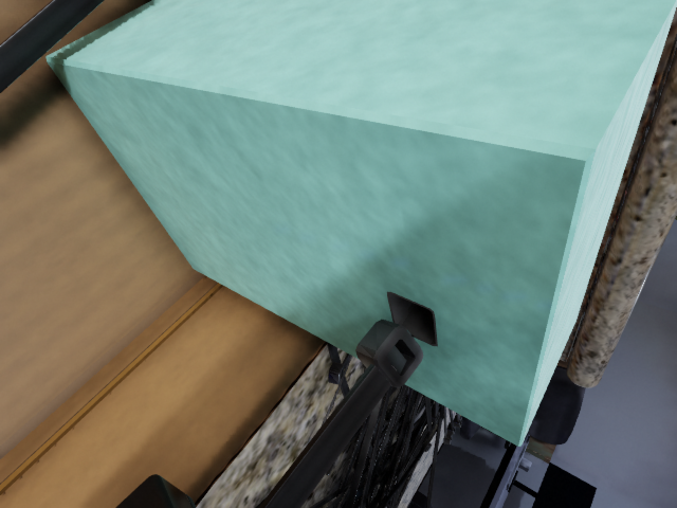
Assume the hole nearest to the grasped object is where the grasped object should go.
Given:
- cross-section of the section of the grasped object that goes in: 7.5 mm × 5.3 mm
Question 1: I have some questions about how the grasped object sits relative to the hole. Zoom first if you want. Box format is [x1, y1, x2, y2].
[200, 178, 530, 508]
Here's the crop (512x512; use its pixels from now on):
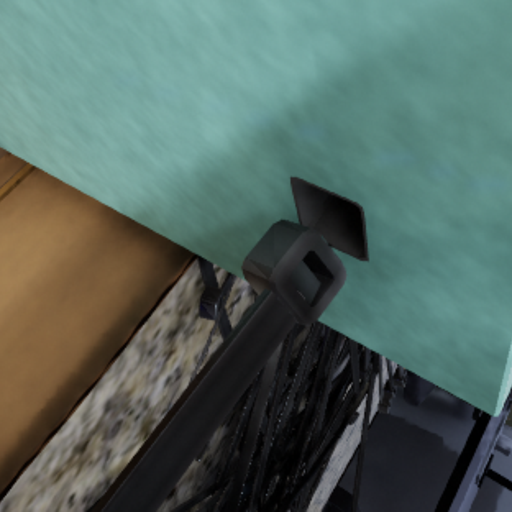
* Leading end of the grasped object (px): (317, 241)
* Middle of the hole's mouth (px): (329, 220)
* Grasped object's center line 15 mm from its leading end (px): (218, 372)
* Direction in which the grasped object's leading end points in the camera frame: [0.63, -0.67, 0.40]
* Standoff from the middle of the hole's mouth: 2.6 mm
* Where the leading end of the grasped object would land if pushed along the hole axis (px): (331, 221)
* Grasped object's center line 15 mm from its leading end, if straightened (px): (227, 377)
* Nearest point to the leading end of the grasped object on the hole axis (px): (316, 240)
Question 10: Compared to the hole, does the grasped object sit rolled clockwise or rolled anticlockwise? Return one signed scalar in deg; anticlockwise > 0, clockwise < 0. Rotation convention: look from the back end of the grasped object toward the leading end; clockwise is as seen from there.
+27
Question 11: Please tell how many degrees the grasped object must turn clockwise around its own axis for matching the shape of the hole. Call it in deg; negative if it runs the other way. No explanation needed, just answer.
+27
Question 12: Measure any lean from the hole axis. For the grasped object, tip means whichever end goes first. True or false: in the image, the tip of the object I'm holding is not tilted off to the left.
True
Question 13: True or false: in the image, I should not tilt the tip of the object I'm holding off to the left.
False
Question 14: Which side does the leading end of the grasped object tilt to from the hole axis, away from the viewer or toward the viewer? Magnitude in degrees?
3° toward
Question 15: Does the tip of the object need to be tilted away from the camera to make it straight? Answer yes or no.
yes
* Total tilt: 4°
